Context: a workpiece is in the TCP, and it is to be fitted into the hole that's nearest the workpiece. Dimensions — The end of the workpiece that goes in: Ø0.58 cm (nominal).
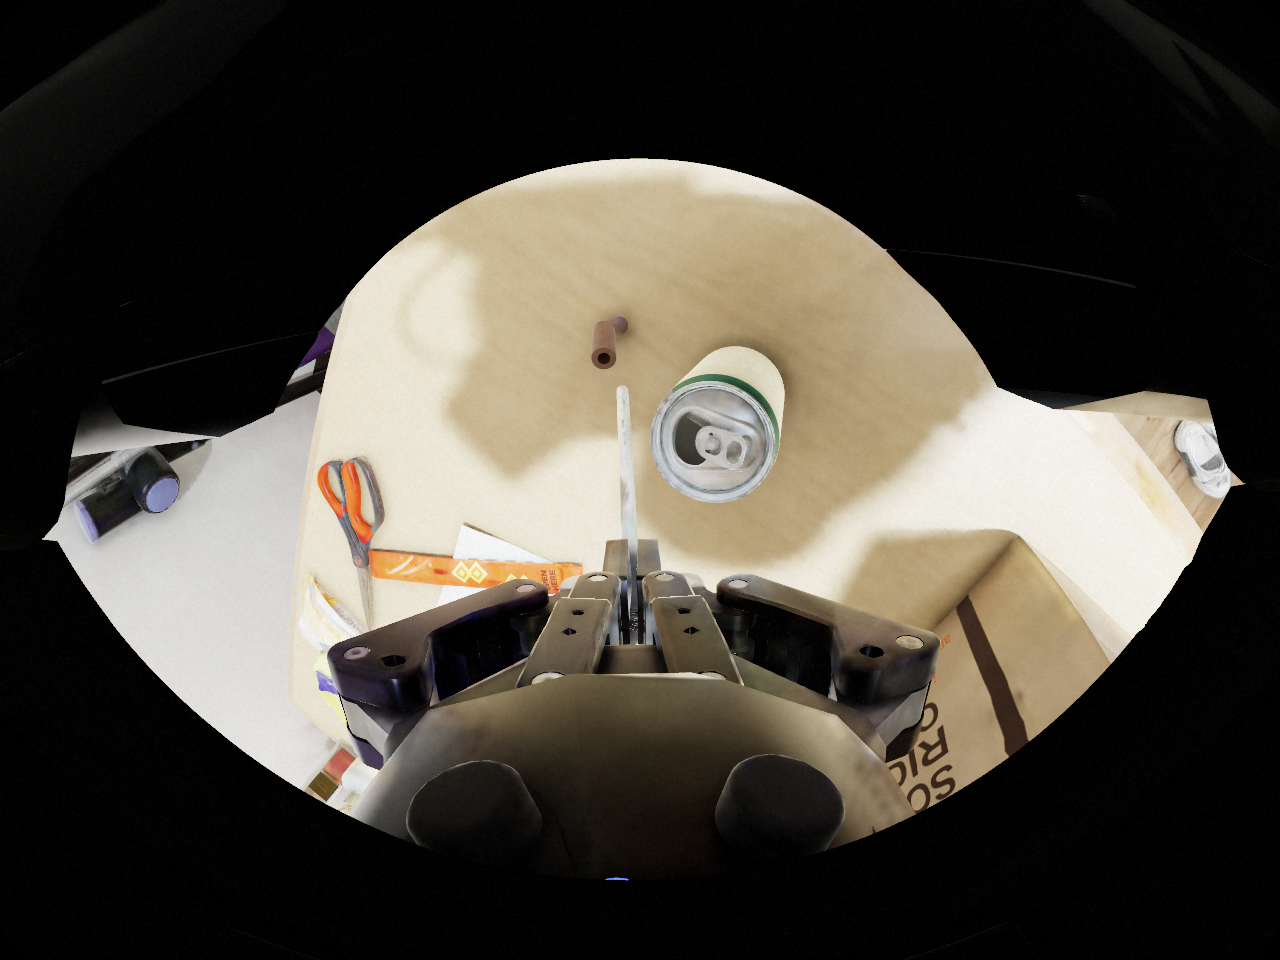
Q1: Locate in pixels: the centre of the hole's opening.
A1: (603, 358)
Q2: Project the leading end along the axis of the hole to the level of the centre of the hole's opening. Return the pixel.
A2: (621, 377)
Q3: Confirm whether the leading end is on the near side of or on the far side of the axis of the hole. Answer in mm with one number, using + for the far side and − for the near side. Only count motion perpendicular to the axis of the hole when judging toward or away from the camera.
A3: 12
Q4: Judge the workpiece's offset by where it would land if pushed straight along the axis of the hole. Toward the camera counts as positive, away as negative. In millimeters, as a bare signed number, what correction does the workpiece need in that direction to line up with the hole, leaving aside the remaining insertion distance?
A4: 12
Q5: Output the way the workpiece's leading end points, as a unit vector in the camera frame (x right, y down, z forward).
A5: [-0.05, -0.64, 0.77]
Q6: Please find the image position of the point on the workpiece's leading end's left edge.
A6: (616, 390)
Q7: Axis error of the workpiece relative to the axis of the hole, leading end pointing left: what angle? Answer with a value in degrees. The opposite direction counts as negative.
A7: -0.4
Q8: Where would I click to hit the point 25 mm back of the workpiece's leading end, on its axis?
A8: (623, 417)
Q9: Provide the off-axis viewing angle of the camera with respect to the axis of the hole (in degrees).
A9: 26.6
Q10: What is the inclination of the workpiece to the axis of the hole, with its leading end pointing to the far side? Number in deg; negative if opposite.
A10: -0.3
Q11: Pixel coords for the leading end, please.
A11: (622, 390)
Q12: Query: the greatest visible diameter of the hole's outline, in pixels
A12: 13
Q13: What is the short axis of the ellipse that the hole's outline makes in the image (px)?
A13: 11
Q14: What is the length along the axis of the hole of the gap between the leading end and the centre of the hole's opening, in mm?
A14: 14
